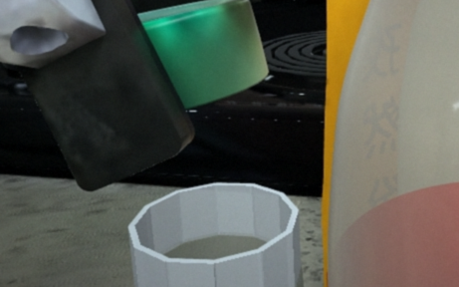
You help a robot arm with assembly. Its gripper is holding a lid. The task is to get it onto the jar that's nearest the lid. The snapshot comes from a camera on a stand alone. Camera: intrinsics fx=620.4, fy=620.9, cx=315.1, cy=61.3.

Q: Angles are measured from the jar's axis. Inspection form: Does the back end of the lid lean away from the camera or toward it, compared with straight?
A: The back end leans 6° away from the camera.
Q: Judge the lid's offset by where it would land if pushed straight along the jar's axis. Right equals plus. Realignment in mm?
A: 6.8 mm
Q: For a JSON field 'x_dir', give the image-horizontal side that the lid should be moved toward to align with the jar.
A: right
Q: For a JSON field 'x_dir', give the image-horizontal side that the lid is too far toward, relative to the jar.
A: left
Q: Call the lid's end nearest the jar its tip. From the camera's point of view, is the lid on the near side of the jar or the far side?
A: The far side.
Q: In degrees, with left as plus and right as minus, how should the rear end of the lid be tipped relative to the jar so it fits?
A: -10°
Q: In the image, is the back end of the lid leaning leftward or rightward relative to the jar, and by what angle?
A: Leftward, 10°
